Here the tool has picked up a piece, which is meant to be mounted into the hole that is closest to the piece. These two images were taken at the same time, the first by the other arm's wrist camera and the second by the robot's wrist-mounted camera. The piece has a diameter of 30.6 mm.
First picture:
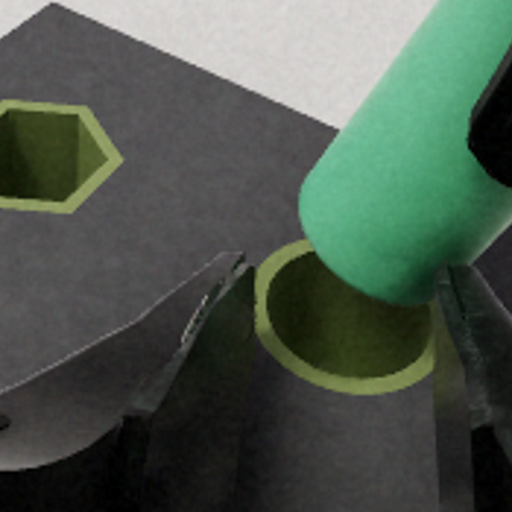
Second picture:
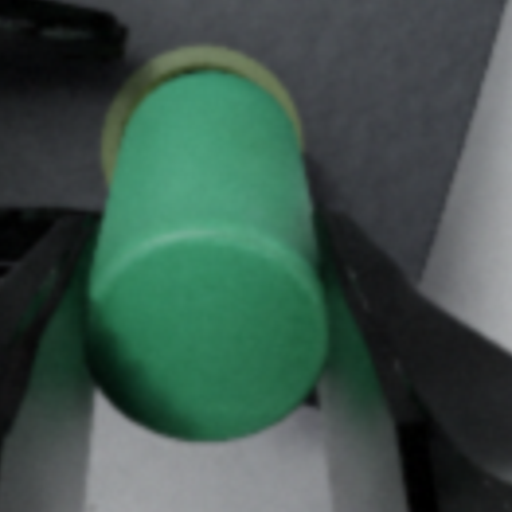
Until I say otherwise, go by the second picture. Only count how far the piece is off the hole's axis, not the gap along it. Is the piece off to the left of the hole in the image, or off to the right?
It's off to the right.

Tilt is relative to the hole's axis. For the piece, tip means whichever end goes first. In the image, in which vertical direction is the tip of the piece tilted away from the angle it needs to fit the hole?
Up
